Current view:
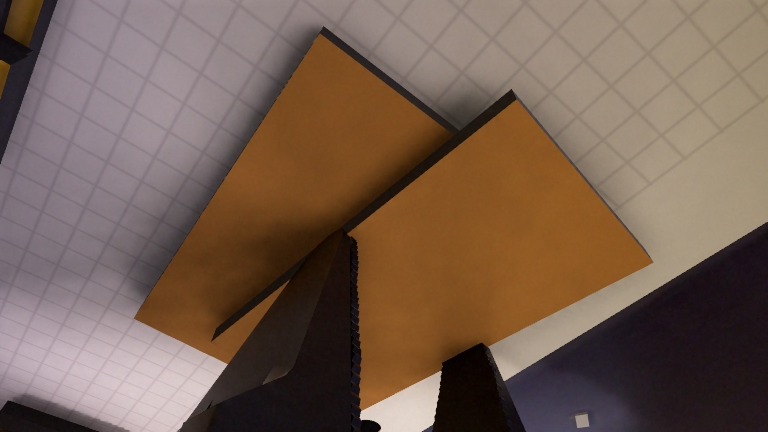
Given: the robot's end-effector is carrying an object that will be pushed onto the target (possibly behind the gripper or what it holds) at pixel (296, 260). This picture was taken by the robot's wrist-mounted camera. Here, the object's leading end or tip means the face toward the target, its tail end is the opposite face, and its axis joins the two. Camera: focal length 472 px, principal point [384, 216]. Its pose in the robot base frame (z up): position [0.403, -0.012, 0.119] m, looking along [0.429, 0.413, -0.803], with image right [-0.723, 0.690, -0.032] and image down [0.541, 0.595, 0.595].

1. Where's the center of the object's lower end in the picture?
[405, 290]
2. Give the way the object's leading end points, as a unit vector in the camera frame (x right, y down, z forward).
[0.02, -0.59, 0.80]
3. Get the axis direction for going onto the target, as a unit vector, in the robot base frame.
[0.00, 0.00, -1.00]
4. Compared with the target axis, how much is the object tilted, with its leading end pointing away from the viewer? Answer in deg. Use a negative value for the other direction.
0
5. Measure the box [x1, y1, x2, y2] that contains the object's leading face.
[203, 86, 643, 408]
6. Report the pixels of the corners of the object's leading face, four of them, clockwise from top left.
[203, 325], [516, 86], [643, 249], [340, 408]
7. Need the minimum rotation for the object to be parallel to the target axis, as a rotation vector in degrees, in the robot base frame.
[0, 0, 0]
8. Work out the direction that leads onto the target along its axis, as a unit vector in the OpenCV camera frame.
[0.03, -0.59, 0.80]
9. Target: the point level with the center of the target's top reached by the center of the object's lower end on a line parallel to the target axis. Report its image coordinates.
[405, 285]
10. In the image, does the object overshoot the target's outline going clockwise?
Yes.
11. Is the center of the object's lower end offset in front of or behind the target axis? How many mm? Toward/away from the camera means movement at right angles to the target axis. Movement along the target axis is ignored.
3 mm behind
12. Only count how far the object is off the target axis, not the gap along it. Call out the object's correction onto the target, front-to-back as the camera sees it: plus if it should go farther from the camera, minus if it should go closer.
-3 mm
